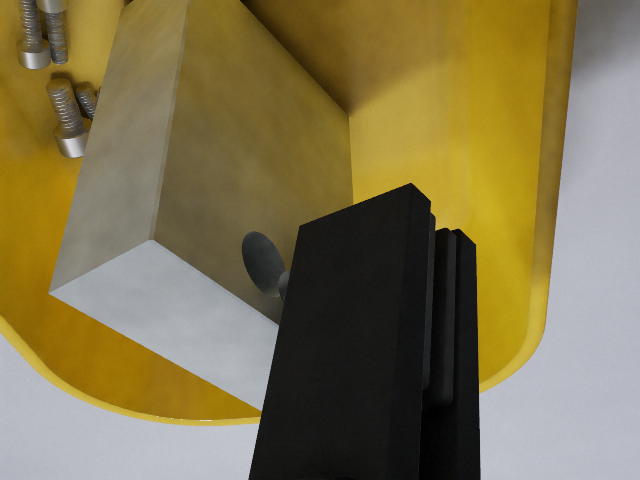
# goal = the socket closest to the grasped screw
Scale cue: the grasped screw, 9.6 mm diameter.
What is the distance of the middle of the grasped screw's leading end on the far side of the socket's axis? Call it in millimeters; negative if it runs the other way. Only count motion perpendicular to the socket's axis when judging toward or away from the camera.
1.3

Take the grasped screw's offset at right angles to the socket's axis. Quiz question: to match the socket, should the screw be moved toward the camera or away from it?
Toward it

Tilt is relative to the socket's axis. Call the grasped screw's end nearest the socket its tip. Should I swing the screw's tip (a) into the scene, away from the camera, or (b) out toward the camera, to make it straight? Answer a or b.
b

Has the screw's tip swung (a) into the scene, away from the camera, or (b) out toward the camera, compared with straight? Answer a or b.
a

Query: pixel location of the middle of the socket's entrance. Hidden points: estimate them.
(264, 263)

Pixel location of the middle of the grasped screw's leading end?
(291, 292)

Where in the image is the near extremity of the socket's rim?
(246, 271)

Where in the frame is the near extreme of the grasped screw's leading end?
(279, 298)

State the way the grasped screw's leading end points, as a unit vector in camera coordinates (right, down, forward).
[-0.77, 0.37, 0.51]

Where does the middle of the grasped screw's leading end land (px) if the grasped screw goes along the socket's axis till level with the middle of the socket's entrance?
(282, 296)
